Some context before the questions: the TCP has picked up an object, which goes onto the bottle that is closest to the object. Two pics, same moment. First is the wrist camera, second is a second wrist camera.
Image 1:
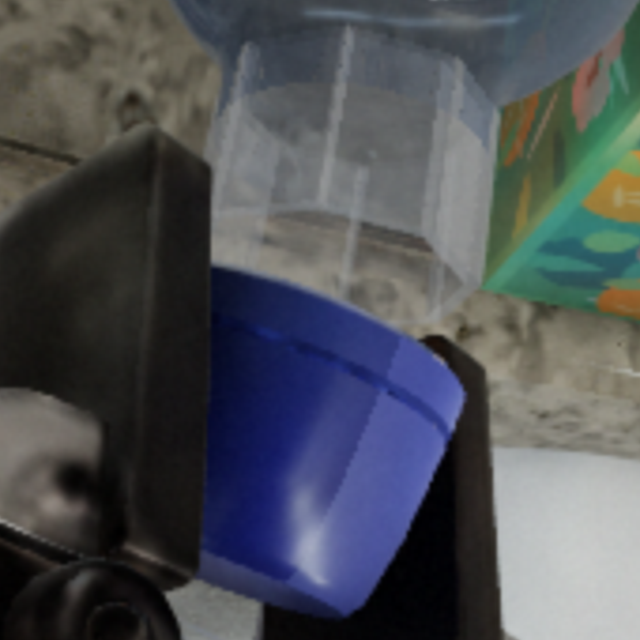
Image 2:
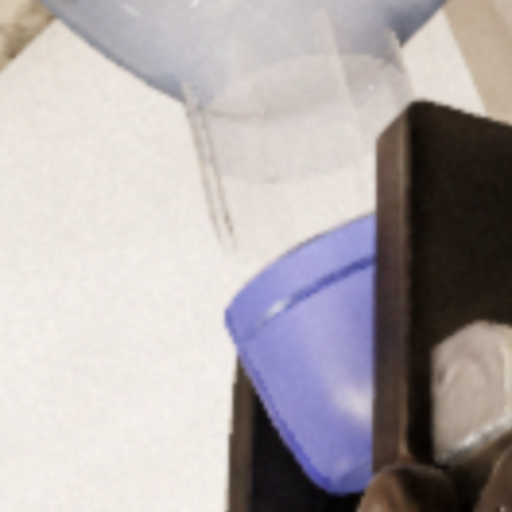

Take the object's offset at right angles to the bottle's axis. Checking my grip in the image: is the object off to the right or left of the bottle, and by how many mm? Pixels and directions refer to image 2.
Right, 1.9 mm
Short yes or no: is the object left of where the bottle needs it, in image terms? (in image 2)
No
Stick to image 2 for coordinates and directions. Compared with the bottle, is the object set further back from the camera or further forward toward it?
Further back
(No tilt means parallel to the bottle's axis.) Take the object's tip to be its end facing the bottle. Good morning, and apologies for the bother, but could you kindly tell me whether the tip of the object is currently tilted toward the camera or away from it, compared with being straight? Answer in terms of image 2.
Toward
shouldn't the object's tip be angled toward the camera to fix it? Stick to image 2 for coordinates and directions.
no
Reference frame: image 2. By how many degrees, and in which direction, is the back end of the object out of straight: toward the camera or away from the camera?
8.5°, away from the camera
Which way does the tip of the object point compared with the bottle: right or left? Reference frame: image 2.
Left
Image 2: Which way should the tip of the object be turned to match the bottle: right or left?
Right
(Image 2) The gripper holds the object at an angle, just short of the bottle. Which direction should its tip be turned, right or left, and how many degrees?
Right, 8.0 degrees
